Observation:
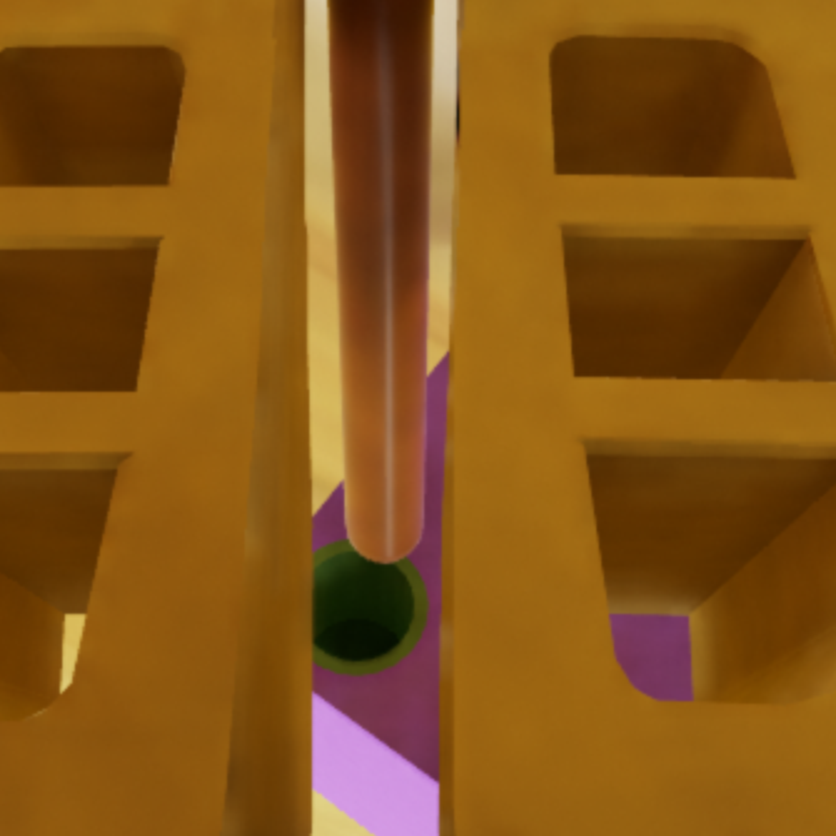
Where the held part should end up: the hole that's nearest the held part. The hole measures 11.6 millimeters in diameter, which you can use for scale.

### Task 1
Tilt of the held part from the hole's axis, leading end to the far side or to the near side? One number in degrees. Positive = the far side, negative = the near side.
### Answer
+0.9
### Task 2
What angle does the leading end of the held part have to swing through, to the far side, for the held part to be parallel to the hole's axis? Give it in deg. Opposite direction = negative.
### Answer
-0.9
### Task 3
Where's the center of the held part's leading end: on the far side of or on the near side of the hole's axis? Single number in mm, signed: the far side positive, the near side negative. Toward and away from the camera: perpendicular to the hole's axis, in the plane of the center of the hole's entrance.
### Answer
-1.6
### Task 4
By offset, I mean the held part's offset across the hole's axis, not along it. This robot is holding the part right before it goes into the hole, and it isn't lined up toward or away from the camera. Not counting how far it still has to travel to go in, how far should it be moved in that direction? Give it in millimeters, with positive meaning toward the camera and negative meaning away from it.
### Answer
-1.6 mm
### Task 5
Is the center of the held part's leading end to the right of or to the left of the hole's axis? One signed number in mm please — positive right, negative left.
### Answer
+2.7
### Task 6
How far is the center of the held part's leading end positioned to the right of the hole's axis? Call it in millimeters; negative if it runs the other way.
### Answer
+2.7
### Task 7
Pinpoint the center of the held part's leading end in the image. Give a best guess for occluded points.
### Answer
[384, 536]
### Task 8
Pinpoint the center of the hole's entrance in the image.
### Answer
[356, 604]
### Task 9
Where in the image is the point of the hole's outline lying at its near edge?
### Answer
[355, 661]
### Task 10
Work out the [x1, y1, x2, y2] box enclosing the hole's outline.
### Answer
[298, 550, 414, 661]
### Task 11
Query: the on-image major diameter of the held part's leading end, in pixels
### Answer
72 px
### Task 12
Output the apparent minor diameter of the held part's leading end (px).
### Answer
67 px
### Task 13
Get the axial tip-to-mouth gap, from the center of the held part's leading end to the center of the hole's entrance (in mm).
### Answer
16.1 mm
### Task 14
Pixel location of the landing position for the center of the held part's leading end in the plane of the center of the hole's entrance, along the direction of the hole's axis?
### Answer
[382, 620]
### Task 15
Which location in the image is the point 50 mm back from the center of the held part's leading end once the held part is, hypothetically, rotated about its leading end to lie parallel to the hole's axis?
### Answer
[393, 180]
